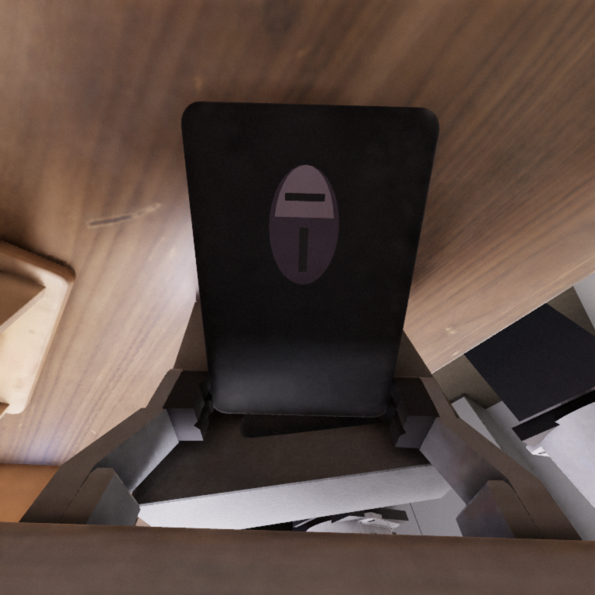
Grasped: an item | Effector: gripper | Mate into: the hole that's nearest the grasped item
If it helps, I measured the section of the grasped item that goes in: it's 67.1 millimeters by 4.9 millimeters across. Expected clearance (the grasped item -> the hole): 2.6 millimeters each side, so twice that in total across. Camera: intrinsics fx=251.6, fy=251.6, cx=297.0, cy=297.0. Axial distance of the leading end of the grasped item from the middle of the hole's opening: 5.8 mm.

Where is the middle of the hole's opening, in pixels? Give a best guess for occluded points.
[330, 416]
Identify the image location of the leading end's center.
[299, 413]
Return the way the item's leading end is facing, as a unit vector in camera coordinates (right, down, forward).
[-0.02, 0.94, 0.34]
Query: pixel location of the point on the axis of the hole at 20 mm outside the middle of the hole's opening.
[335, 387]
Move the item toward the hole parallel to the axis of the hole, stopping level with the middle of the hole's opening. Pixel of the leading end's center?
[299, 420]
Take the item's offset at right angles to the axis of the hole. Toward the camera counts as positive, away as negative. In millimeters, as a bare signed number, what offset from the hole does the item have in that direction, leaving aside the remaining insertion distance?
3.9
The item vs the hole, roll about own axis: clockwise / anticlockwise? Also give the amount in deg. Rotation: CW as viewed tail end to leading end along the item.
8° clockwise
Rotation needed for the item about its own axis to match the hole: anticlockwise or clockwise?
Anticlockwise
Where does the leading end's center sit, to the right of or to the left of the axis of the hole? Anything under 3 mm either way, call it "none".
Left
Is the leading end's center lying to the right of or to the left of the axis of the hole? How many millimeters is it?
12.0 mm left
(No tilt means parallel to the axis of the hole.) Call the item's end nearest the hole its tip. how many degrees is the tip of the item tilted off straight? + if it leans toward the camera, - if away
+17°
